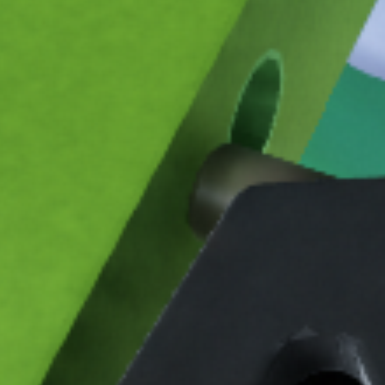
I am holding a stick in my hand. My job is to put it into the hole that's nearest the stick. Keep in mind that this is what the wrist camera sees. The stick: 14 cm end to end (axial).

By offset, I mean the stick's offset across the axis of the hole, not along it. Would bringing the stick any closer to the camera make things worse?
Yes
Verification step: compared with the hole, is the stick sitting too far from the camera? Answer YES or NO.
NO
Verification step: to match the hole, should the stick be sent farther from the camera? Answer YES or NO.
YES
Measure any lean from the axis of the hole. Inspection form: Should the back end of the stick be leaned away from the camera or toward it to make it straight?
The back end should be leaned 5.9° away from the camera.
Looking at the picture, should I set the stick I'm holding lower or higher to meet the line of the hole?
higher
